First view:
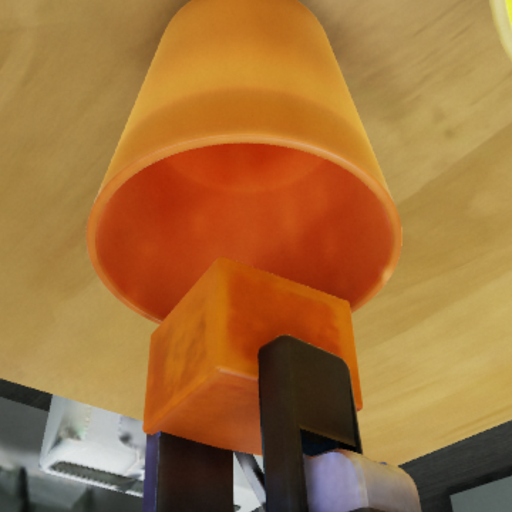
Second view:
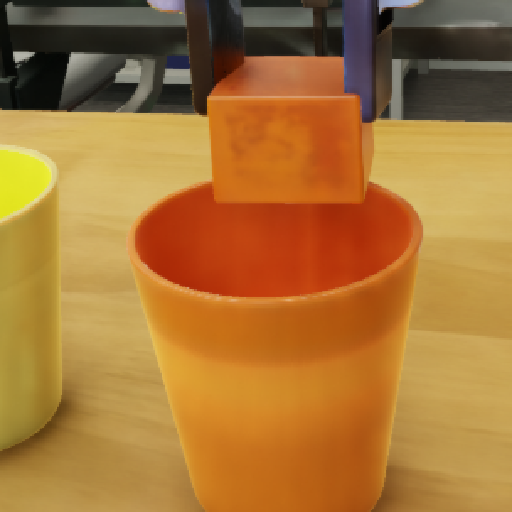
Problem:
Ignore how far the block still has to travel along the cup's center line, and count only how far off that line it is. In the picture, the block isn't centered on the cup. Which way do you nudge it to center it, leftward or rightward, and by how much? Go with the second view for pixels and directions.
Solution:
Leftward, 7.6 mm
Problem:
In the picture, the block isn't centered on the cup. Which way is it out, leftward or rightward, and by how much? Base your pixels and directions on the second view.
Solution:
Rightward, 7.6 mm
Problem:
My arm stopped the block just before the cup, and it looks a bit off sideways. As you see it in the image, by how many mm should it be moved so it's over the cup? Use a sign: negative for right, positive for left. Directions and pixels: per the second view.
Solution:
+7.6 mm
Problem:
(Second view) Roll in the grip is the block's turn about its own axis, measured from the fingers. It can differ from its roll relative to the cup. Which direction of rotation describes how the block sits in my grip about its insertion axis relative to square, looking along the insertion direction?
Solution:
Counterclockwise
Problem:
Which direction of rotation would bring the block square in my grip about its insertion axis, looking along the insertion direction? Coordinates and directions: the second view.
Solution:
Clockwise
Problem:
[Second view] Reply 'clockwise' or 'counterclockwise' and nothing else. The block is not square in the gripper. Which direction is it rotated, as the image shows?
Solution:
counterclockwise
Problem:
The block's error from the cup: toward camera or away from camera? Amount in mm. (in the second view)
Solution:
Away from camera, 3.6 mm.
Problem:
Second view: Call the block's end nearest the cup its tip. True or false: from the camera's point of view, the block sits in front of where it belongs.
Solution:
False
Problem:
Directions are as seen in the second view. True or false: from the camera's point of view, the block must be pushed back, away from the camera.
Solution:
False
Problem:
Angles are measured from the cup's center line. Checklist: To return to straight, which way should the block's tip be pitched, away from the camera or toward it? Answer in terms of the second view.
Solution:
The tip should be pitched 2° away from the camera.
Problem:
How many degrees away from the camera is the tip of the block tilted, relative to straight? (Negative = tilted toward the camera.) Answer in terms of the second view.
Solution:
-2°
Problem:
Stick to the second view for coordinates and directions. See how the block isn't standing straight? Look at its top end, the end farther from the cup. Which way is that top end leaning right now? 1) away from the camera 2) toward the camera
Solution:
1
